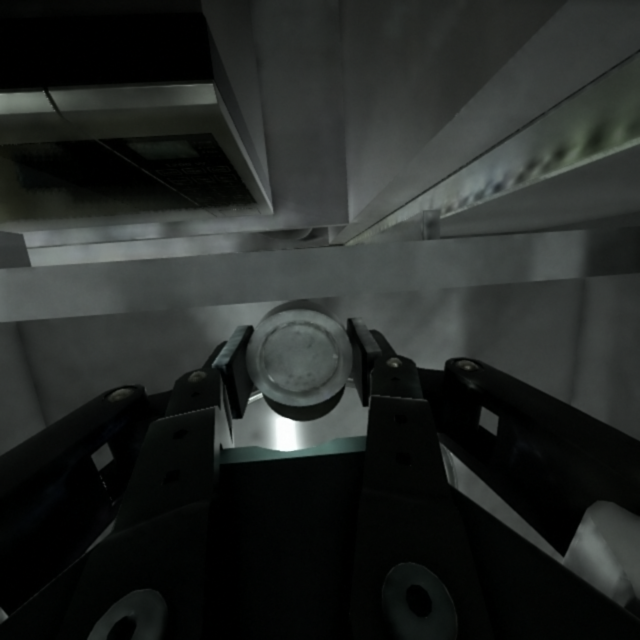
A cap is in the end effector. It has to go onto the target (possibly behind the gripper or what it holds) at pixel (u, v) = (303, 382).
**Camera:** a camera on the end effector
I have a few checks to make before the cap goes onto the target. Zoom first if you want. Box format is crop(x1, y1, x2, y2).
crop(160, 160, 480, 480)
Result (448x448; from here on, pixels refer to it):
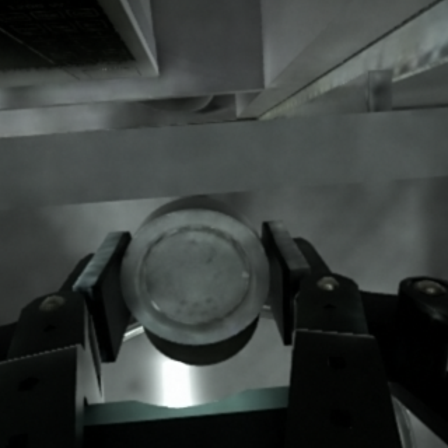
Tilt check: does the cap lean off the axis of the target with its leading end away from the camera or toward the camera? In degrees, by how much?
8° toward
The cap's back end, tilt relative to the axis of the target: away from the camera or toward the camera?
away
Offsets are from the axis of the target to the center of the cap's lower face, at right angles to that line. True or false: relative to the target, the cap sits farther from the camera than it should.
False
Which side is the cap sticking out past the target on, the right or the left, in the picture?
left
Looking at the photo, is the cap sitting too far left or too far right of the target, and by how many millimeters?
Too far left, 1.1 mm
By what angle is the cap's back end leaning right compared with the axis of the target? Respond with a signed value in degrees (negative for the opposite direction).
-1
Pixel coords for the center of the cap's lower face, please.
[197, 261]
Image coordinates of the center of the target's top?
[200, 311]
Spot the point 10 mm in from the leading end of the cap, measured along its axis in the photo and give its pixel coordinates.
[196, 277]
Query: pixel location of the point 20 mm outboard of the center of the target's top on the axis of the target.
[201, 340]
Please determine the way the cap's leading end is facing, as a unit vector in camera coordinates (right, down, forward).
[-0.05, -0.32, 0.95]
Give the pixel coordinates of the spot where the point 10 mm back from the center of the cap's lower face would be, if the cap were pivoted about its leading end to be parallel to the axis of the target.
[197, 272]
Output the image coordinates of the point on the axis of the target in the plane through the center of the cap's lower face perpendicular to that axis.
[200, 324]
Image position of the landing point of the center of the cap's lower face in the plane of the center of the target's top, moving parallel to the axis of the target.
[197, 253]
